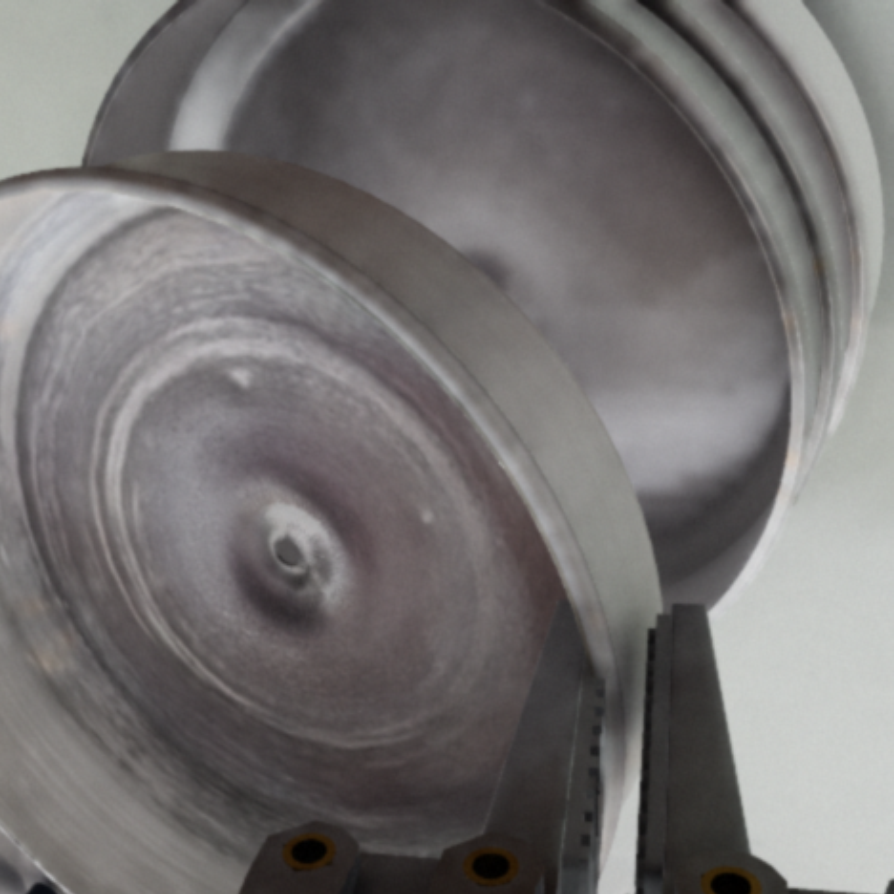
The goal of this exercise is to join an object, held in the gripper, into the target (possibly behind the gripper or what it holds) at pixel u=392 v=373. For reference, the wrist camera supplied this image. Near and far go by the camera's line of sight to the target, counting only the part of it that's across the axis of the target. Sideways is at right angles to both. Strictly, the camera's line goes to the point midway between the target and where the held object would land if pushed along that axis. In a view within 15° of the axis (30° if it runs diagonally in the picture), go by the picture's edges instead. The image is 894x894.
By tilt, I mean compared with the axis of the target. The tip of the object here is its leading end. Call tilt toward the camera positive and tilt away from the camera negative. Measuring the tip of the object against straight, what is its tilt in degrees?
-4°
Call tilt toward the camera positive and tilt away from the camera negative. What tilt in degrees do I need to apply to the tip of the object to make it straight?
+4°
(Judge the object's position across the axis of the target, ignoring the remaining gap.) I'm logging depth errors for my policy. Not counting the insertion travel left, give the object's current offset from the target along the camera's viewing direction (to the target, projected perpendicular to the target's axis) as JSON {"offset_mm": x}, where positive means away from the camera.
{"offset_mm": 16.2}
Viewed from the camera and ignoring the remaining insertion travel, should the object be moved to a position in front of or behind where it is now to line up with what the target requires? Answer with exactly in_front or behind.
in_front
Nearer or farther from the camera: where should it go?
nearer
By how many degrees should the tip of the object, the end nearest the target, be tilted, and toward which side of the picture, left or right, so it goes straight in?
5° to the left
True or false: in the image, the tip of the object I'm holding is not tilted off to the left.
True
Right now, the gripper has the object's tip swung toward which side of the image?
Right
